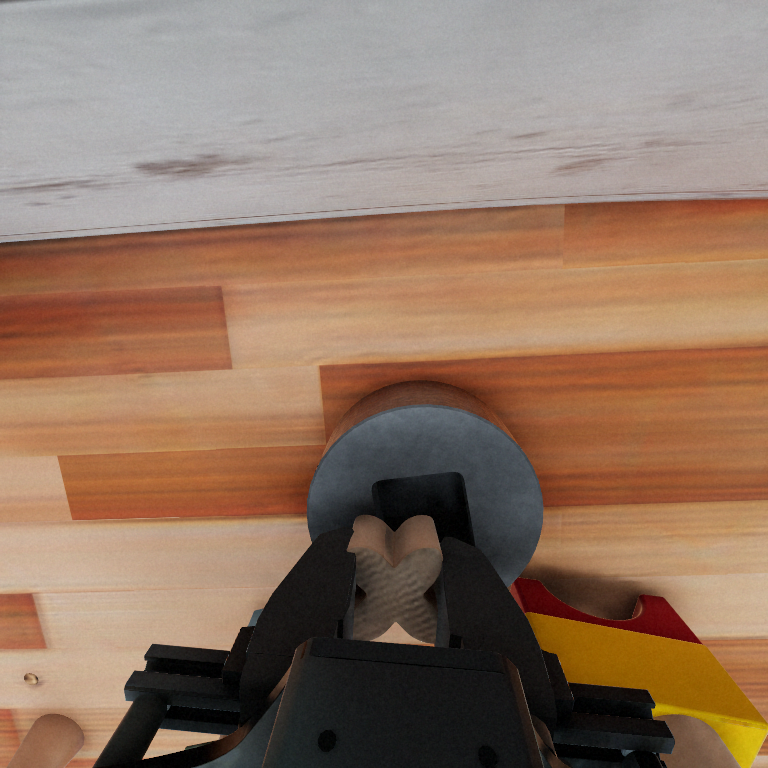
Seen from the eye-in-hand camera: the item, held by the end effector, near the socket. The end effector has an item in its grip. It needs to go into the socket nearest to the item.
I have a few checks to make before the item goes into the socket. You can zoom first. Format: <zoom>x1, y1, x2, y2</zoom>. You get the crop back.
<zoom>240, 400, 520, 680</zoom>
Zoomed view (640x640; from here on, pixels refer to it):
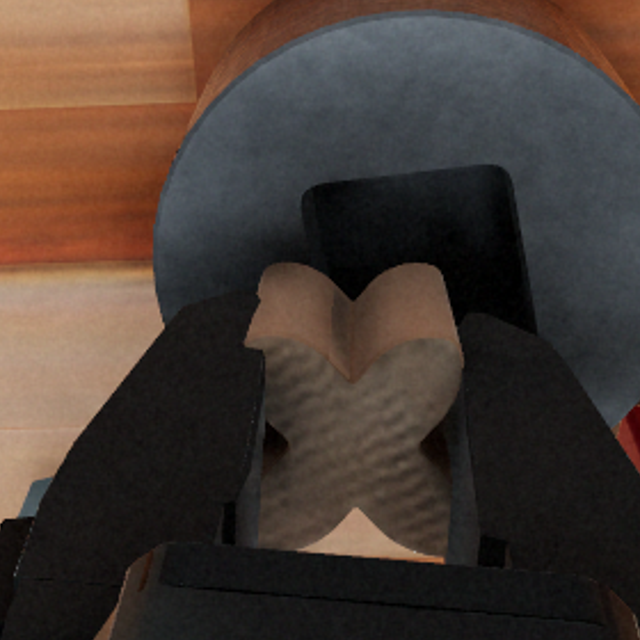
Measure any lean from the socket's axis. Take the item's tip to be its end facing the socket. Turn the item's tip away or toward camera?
toward
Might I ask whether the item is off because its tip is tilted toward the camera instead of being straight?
No
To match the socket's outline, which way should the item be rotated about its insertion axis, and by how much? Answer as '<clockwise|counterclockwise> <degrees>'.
counterclockwise 7.8
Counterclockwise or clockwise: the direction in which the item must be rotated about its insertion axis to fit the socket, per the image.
counterclockwise
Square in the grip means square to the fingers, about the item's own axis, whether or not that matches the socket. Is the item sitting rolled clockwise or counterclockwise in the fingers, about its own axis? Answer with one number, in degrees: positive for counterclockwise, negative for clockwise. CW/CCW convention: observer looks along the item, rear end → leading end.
5.8
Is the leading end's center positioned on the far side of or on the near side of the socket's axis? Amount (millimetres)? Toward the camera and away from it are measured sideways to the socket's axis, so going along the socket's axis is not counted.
far side, 10.5 mm
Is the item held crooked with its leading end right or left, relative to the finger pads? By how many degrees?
left, 0.6°
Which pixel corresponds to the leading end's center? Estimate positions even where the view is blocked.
(355, 355)
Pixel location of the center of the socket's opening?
(420, 271)
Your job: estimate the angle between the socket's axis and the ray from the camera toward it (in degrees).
30.3°
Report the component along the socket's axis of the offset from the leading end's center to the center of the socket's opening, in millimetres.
3.2 mm
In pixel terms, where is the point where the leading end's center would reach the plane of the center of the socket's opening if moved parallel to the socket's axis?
(356, 341)
